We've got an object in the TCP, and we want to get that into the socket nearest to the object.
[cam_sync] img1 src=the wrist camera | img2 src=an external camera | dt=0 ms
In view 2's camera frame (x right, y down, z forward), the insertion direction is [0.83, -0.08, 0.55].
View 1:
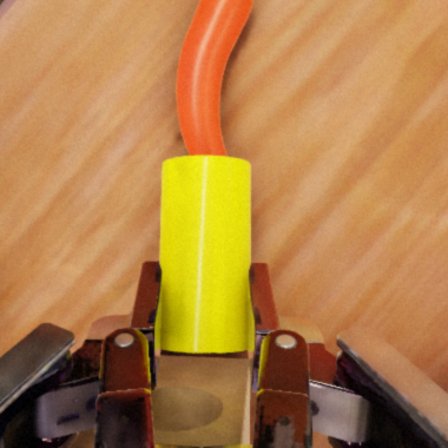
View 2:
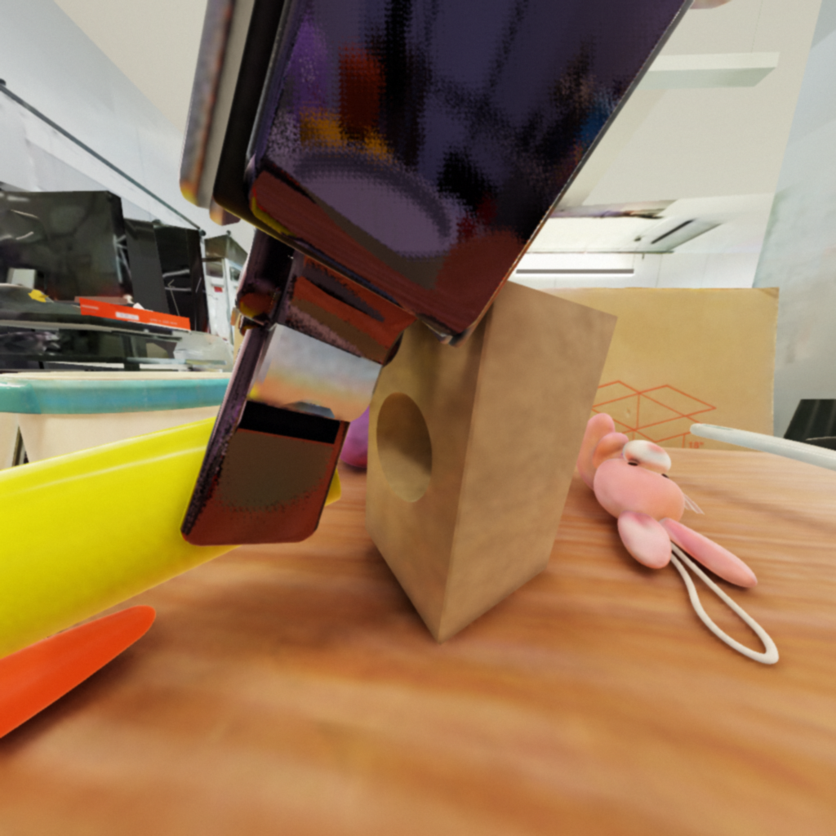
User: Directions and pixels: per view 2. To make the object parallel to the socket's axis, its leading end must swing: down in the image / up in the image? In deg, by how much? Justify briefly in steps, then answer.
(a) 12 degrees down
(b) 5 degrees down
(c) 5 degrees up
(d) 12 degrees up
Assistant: Leading end at (320, 447)
50 mm back along its center line: (37, 546)
If it were straight, that would be at (7, 491)
The difference has a component of 61.2 px down in the image
At about 5.92 px/mm, that's 61.2 / 5.92 = 10.3 mm
Its back end leans asin(10.3 / 50) = 12° that way, so its leading end points up in the image
Answer: a
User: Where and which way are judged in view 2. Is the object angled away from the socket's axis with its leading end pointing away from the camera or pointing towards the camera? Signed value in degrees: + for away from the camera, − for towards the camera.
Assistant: -5
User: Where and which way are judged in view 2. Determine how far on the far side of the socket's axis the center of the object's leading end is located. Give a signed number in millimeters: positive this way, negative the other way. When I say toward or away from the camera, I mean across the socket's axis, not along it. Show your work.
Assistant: View 2: leading end at (320, 447), socket at (399, 446)
View 1: leading end at (204, 347), socket at (175, 407)
Let g be the gap along the axis, d the offset away from view 2's camera, and s the offset downward in view 2
s ≈ -3.2 mm
In view 2 it looks 21.2 mm out along the axis: 0.88 g + 0.48 d + 0.01 s = 21.2
In view 1 it looks 9.2 mm across the axis (right is positive): 0.96 d - 0.26 s = 9.2
Solving: g = 19.4 mm, d = 8.7 mm
Answer: 8.7
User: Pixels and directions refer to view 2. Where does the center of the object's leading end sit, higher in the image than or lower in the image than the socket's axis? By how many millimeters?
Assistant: higher, 3.2 mm
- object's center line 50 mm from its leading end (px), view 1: (205, 191)
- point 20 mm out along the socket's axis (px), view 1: (175, 345)
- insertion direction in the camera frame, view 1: [0.00, 1.00, 0.04]
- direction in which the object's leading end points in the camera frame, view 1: [-0.01, 0.98, -0.19]
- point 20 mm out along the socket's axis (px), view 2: (327, 458)
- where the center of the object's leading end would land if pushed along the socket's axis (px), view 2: (384, 438)
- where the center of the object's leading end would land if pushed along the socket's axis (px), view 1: (203, 407)
